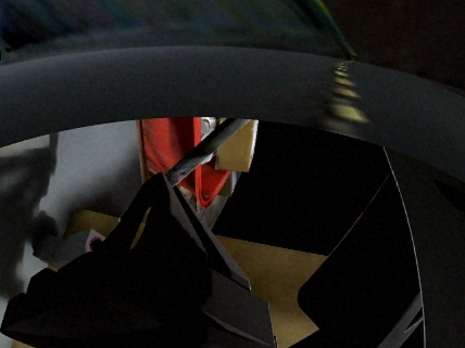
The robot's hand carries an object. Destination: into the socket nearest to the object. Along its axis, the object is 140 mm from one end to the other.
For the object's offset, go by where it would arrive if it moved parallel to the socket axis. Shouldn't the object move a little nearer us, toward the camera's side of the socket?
Yes
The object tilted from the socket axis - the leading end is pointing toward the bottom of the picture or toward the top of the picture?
Down
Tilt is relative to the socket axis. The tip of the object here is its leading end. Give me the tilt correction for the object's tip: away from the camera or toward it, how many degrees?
Away from the camera, 18°
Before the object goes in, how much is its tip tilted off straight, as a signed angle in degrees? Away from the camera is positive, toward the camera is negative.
-18°
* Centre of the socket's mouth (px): (97, 245)
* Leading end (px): (122, 221)
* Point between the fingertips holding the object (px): (160, 183)
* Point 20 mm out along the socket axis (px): (114, 241)
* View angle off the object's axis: 61°
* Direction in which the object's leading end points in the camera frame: [-0.71, 0.62, 0.32]
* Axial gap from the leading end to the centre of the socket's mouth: 0.0255 m
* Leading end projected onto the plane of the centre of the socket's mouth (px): (99, 229)
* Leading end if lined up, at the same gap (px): (119, 240)
